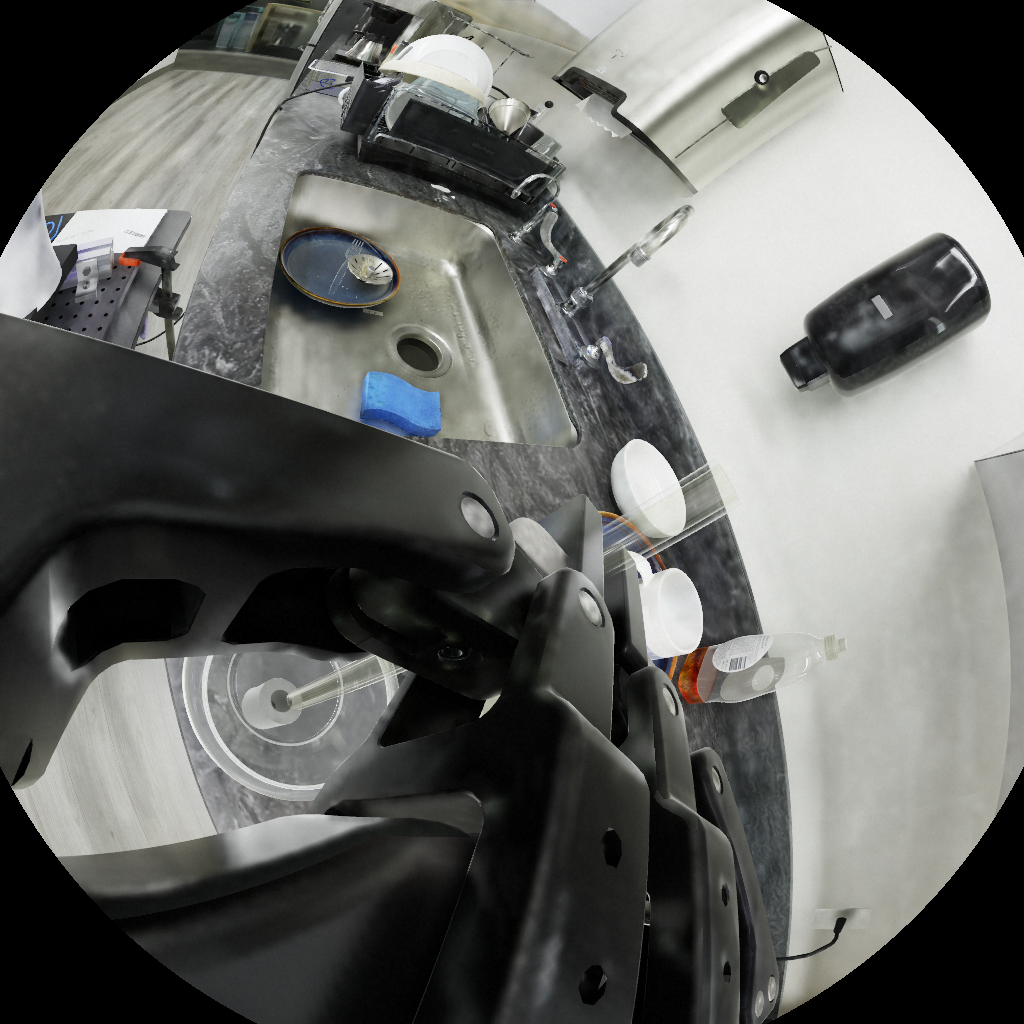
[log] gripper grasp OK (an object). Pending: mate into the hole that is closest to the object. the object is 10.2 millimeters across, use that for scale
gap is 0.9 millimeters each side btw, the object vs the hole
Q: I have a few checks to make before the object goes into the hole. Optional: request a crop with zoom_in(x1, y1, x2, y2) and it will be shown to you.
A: zoom_in(250, 650, 350, 750)
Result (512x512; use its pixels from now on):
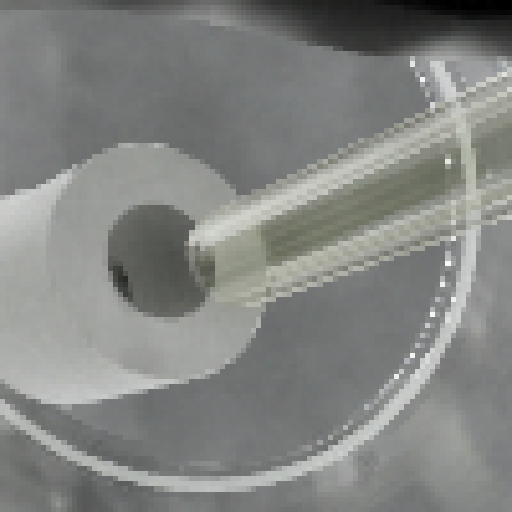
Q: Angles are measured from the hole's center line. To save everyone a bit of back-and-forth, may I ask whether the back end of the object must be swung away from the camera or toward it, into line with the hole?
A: Away
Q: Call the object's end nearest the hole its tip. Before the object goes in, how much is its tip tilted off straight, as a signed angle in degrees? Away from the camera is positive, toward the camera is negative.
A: +2°
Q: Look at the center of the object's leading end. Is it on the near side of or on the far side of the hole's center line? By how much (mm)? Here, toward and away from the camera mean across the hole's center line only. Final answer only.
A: far side, 7.4 mm
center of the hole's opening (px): (160, 261)
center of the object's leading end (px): (233, 259)
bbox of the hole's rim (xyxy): [105, 202, 214, 319]
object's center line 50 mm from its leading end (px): (424, 181)
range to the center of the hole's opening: 22.0 cm
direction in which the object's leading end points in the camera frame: [-0.73, 0.49, 0.47]
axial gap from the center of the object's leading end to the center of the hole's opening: 1.2 mm
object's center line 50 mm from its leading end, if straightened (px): (445, 179)
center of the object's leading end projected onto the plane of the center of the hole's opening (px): (229, 260)
